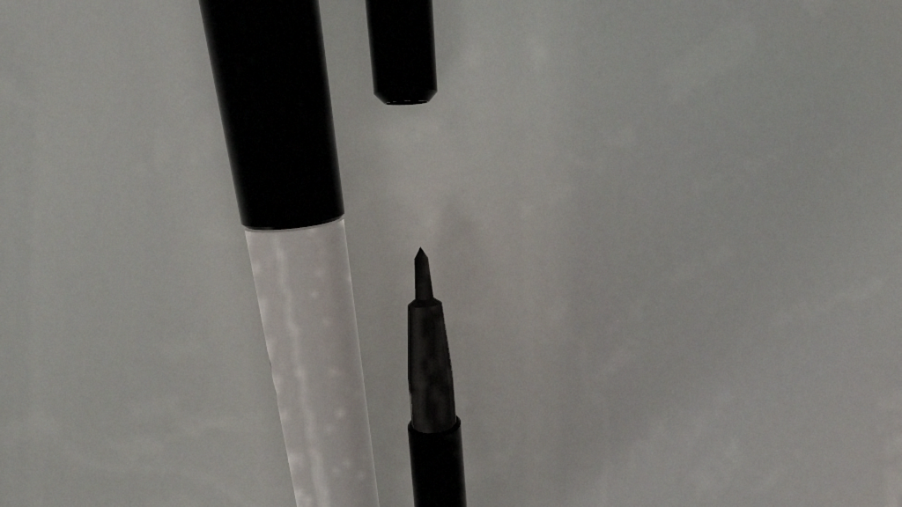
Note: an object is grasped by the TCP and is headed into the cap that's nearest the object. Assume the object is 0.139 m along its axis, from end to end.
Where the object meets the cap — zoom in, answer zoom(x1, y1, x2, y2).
zoom(100, 0, 570, 470)
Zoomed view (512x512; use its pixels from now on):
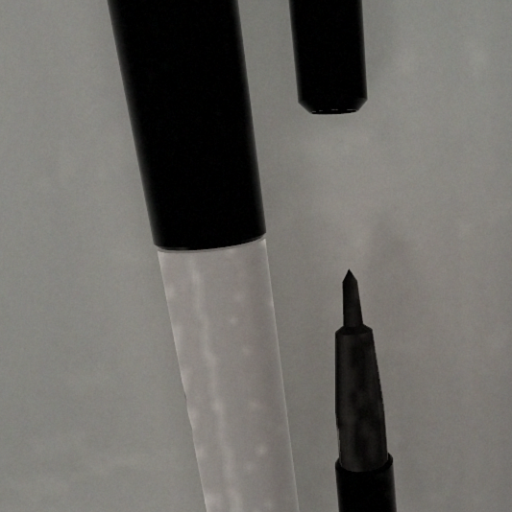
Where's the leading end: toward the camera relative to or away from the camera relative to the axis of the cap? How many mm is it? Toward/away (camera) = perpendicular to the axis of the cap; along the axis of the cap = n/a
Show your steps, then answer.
Leading end at (348, 268), cap at (333, 112)
Gap along the axis ≈ 23.5 mm
Pushed straight in, it lands at (337, 110)
Its miss has a component of 1.2 px toward the camera
Scale that way ≈ 0.67 px/mm
Offset = 1.2 / 0.67 = 1.8 mm
Answer: 1.8 mm toward
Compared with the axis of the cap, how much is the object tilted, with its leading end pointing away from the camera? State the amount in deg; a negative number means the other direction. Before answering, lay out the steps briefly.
If it were straight, the object would be seen about 104° from end-on
It's seen about 94° from end-on
Its rear end leans 104 - 94 = 10° toward the camera, so its leading end points away from the camera
Answer: 10
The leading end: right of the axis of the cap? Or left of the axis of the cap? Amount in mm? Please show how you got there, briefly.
Leading end at (348, 268), cap at (333, 112)
Gap along the axis ≈ 23.5 mm
Pushed straight in, it lands at (337, 110)
Its miss has a component of 3.9 px right
Scale that way ≈ 6.89 px/mm
Offset = 3.9 / 6.89 = 0.6 mm
Answer: 0.6 mm right
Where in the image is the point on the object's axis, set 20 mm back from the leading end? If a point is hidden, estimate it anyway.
(358, 391)
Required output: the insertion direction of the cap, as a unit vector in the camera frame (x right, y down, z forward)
[-0.05, -0.96, -0.26]
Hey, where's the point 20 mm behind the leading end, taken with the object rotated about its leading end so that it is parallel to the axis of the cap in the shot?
(357, 382)
